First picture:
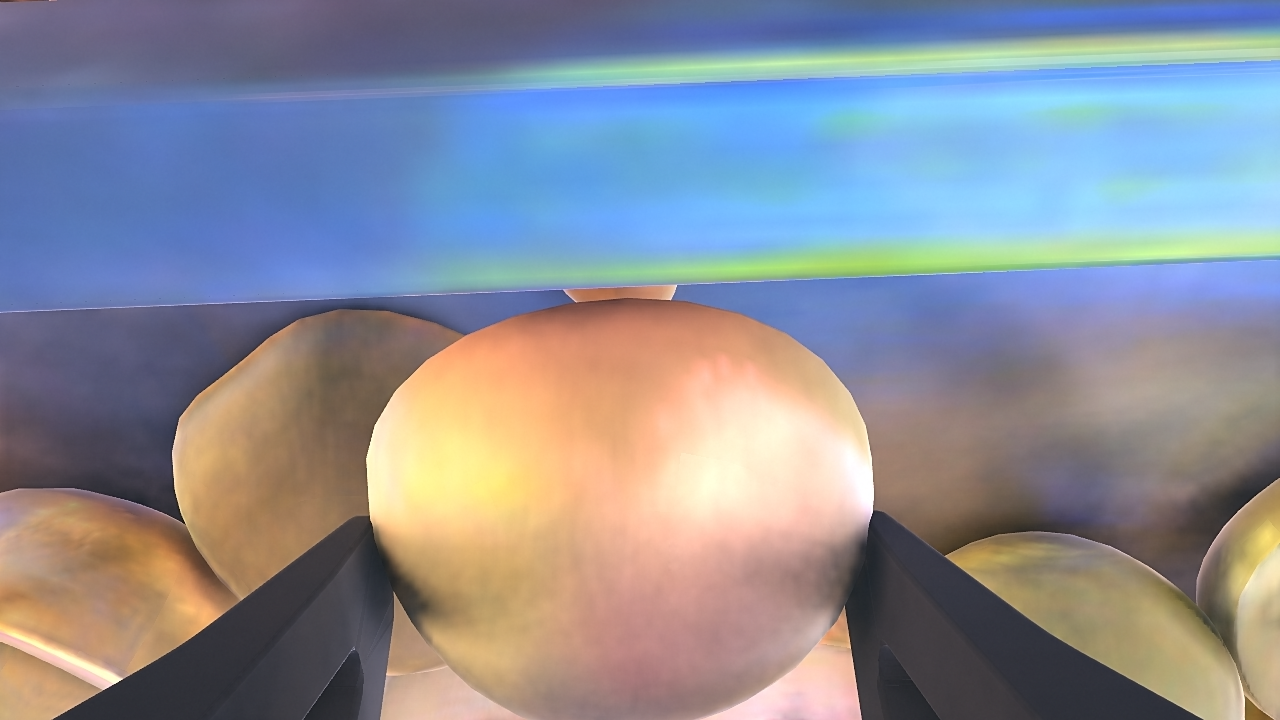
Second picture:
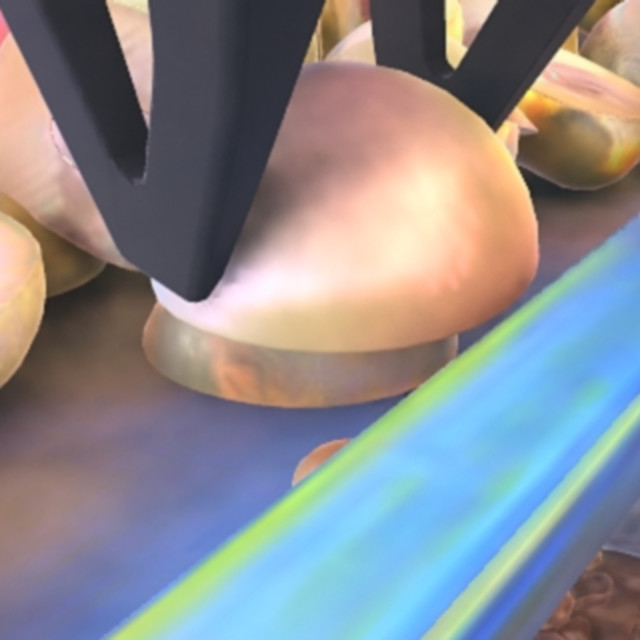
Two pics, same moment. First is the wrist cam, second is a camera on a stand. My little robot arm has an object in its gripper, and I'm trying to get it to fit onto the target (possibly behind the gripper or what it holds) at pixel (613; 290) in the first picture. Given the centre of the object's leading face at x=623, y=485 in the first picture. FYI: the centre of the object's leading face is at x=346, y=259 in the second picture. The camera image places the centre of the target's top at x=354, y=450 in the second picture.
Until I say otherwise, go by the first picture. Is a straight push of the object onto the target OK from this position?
Yes. It's lined up and straight, so push it straight on.
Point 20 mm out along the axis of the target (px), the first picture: x=617, y=391
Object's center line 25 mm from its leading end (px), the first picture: x=627, y=691
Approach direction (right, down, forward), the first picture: [-0.04, -0.69, 0.73]
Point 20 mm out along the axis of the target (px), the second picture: x=347, y=352
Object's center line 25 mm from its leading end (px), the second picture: x=333, y=74
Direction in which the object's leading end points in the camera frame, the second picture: [0.02, 0.78, 0.63]
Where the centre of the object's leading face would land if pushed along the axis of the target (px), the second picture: x=360, y=454
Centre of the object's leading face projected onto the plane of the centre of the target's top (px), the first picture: x=615, y=281
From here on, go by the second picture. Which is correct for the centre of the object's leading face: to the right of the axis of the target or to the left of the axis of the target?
Right
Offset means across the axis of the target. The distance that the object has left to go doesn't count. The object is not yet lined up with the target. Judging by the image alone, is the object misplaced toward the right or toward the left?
Toward the right
